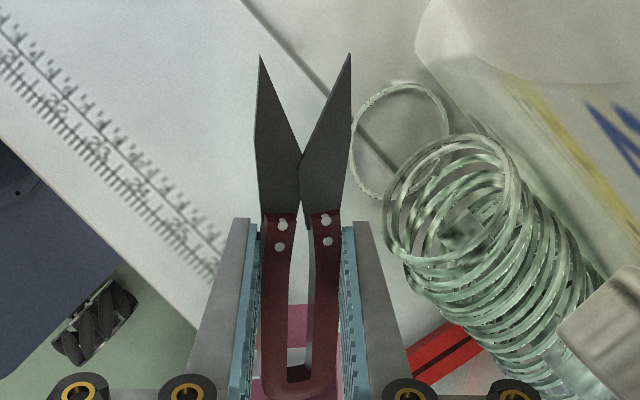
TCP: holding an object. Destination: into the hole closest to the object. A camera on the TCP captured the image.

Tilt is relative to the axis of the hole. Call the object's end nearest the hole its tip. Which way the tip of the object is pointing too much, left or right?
It points too much to the left.

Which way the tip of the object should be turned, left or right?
It should be turned to the right.

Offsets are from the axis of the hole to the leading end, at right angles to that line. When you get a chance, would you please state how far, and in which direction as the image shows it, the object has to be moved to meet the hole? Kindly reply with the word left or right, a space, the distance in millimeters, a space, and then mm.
left 3.8 mm

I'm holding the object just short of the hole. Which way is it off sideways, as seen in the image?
Right.

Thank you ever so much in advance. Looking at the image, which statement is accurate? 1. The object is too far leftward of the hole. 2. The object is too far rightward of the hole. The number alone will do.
2

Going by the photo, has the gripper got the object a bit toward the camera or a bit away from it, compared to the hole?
A bit toward the camera, 14.1 mm.

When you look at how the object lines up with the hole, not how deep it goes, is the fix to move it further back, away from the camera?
Yes

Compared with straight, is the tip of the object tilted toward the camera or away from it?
The tip is tilted 15.8° toward the camera.

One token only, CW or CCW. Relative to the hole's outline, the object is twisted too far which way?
CCW

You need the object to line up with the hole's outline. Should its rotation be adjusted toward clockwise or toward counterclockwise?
It should be adjusted toward clockwise.

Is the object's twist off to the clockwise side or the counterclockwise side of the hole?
counterclockwise
